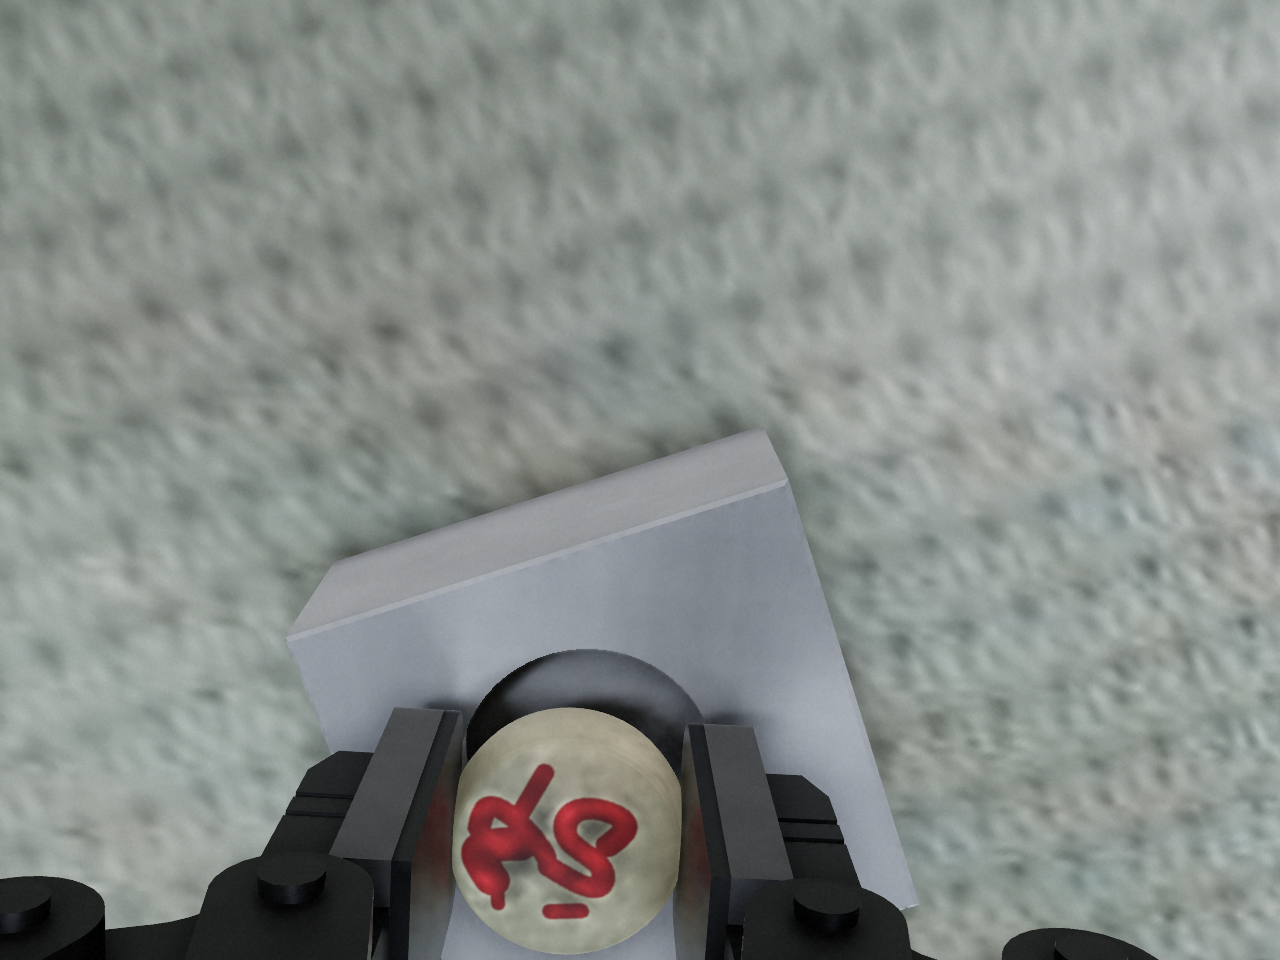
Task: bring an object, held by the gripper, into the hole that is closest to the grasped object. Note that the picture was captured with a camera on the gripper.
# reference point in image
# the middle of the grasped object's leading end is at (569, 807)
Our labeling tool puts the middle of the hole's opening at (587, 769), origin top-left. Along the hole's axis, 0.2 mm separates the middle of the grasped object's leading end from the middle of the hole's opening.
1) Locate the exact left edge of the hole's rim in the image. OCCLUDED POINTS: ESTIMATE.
(460, 762)
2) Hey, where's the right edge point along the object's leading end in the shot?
(679, 813)
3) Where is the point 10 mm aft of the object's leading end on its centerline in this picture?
(566, 849)
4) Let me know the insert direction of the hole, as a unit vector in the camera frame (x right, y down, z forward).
[-0.01, -0.23, 0.97]
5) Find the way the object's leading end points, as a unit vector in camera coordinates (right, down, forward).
[-0.02, -0.22, 0.98]
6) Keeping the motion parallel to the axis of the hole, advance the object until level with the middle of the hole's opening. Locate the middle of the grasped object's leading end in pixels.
(569, 806)
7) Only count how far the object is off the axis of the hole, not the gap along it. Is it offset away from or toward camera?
Away
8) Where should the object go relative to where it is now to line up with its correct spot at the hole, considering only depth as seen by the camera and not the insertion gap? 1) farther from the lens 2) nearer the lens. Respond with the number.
2
